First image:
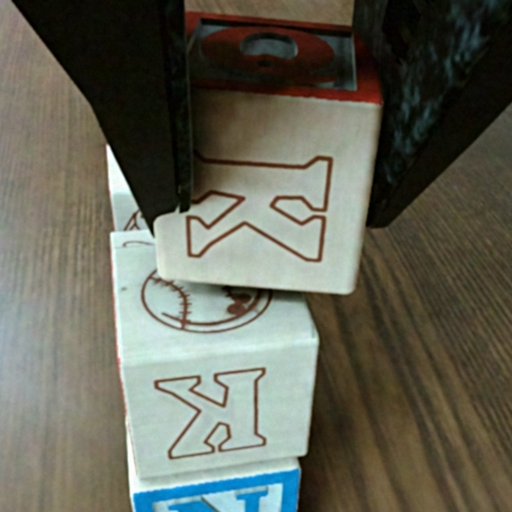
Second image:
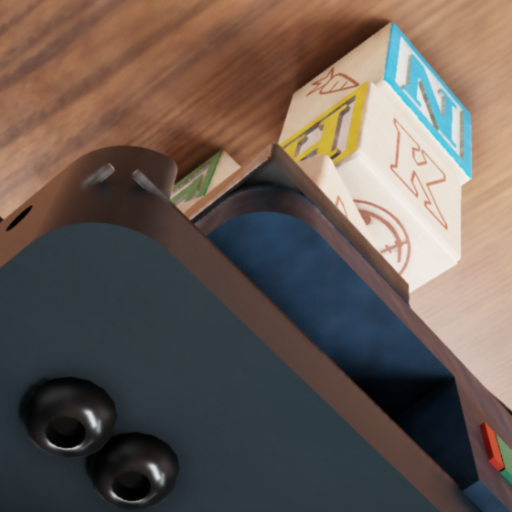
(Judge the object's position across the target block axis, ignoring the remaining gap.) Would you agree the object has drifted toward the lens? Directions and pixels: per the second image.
Yes

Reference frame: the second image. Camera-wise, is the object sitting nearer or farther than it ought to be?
nearer

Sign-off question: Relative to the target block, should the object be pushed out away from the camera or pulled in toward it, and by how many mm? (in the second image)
Out away from the camera, 2.3 mm

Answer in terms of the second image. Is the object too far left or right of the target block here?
left

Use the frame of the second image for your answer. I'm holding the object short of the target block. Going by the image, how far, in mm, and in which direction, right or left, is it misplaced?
10.9 mm, left

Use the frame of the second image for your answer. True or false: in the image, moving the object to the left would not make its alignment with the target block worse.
False

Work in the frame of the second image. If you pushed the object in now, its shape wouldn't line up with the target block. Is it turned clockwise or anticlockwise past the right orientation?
It's turned clockwise past it.

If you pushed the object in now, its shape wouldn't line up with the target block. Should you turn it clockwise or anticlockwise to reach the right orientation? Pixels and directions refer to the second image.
Turn it anticlockwise.

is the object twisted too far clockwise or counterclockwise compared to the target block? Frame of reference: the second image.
clockwise
